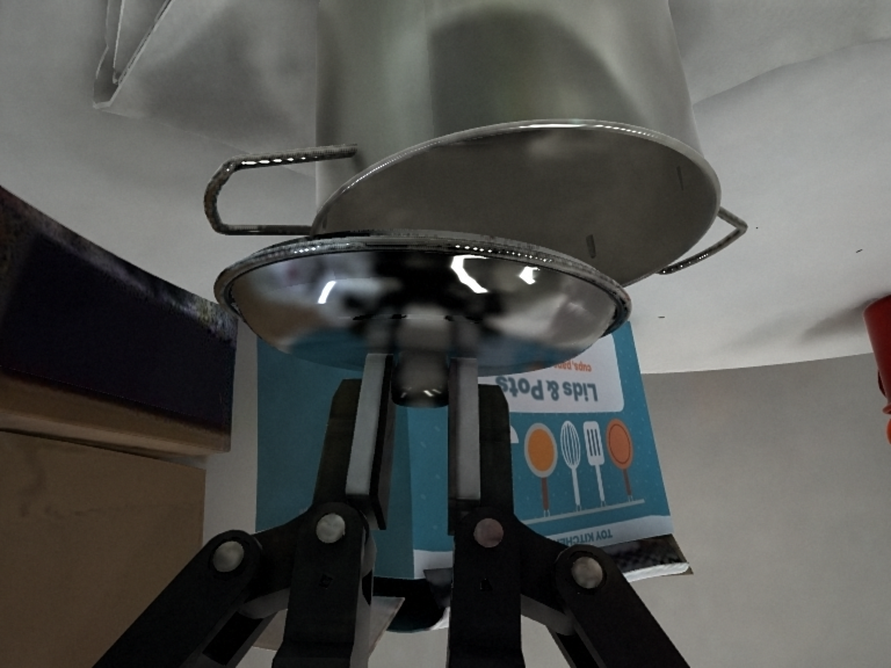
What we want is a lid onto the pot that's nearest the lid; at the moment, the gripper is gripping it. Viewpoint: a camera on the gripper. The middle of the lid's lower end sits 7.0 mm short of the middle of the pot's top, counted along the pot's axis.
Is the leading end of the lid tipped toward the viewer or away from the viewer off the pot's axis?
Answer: toward

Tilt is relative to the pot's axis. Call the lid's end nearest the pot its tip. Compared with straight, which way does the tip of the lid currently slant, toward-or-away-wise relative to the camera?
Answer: Toward the camera

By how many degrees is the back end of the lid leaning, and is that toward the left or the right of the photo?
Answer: 6°, toward the left.

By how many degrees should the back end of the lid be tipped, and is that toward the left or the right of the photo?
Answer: 6°, toward the right.

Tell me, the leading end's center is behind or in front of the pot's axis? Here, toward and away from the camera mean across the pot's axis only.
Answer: behind

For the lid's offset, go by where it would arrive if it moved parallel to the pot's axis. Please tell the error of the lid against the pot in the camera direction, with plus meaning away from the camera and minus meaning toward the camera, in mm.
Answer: +9.8 mm

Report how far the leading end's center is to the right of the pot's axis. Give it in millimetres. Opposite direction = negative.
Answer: -21.3
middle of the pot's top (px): (509,253)
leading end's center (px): (425,303)
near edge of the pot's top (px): (520,125)
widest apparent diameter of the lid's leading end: 381 px
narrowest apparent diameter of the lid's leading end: 113 px
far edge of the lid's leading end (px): (440,343)
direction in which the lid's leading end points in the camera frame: [0.03, -0.97, 0.23]
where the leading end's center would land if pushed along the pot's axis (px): (423,277)
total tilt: 7°
